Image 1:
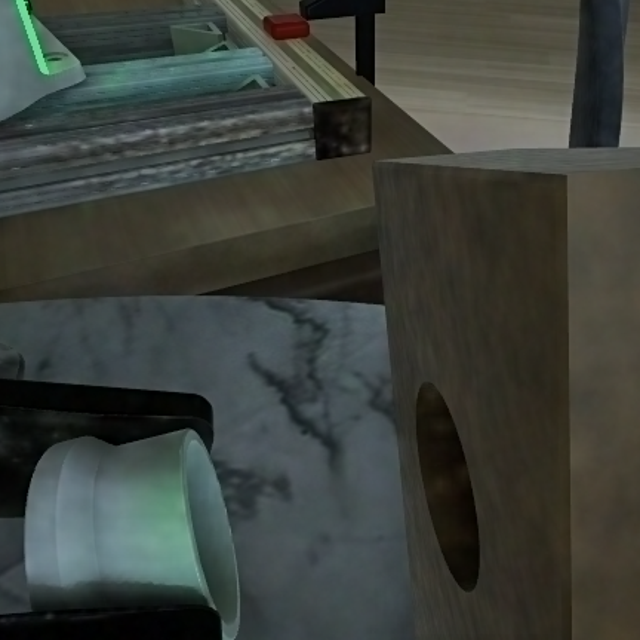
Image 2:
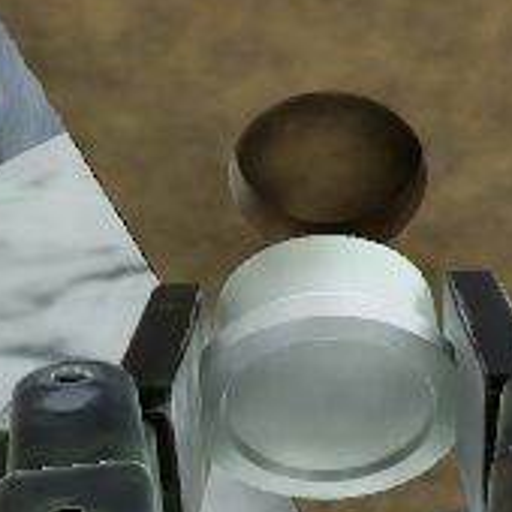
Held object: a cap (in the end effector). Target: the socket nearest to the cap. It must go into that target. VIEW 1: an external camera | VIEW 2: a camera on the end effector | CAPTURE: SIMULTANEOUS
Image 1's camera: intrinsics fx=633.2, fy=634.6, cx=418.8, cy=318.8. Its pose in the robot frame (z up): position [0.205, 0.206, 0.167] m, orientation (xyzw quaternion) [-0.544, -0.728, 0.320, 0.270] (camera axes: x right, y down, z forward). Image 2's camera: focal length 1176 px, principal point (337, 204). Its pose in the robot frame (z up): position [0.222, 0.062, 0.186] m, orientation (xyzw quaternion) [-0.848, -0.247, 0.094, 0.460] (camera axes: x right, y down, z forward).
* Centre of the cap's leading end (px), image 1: (213, 529)
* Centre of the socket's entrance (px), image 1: (443, 483)
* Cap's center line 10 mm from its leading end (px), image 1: (138, 551)
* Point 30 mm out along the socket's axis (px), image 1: (237, 526)
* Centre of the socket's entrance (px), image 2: (328, 178)
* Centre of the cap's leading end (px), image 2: (325, 315)
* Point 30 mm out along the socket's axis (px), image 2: (328, 299)
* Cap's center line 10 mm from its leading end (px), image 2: (327, 372)
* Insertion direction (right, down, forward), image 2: [-0.01, -0.56, 0.83]
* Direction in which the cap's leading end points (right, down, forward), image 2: [-0.04, -0.64, 0.77]
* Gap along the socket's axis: 33 mm
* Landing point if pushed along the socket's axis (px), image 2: (325, 179)
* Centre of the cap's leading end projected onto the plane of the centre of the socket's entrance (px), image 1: (442, 481)

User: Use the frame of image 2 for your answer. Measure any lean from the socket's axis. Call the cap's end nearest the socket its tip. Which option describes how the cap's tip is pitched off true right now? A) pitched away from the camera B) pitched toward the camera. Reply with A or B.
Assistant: B

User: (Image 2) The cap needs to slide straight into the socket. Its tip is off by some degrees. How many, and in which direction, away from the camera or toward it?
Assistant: 5.8 degrees, toward the camera.

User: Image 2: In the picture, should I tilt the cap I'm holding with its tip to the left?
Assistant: No
